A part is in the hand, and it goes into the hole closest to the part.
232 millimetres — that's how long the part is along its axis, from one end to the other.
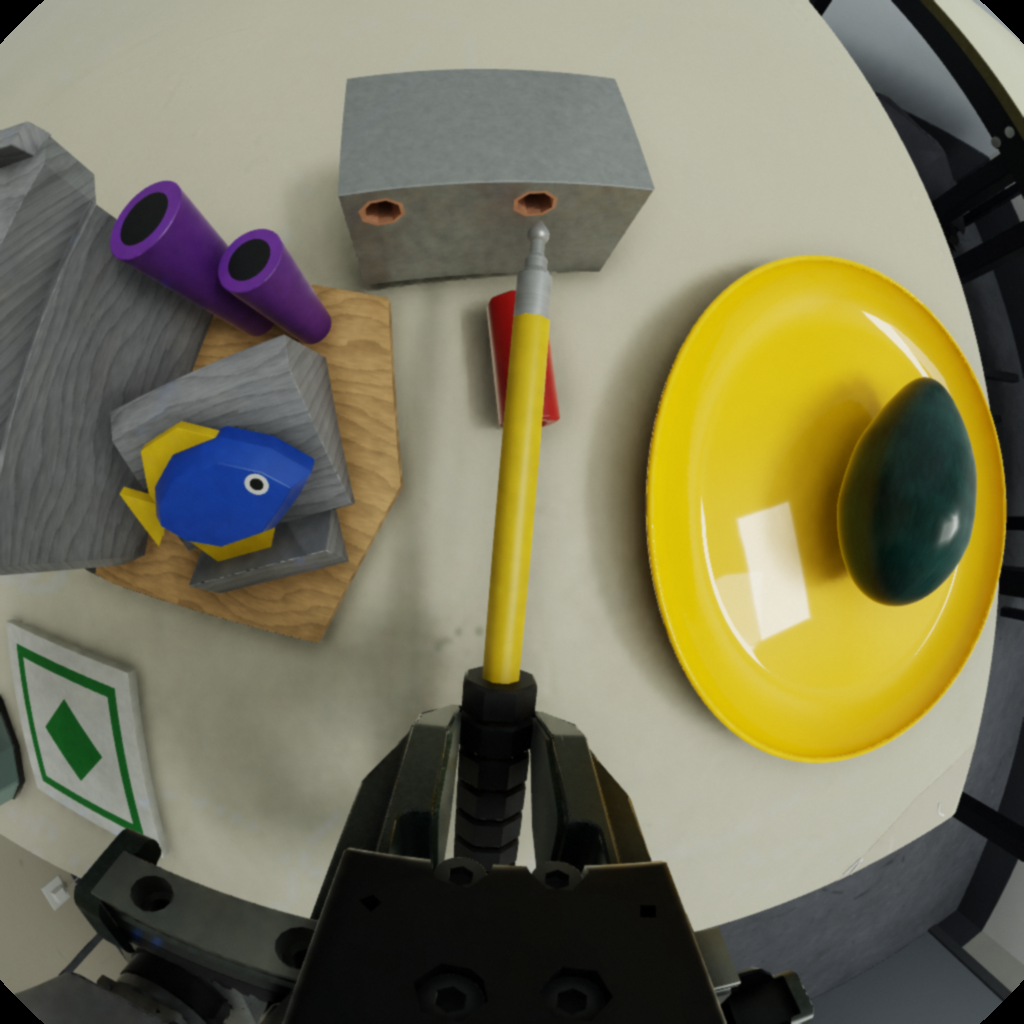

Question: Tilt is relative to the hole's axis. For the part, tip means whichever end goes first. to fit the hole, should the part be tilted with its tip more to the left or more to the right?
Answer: left
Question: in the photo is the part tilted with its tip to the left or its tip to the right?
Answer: right
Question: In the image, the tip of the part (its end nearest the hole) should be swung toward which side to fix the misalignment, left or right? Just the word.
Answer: left
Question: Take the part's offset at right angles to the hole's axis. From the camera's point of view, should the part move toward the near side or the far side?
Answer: Toward the far side.
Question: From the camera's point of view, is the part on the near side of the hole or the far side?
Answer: The near side.
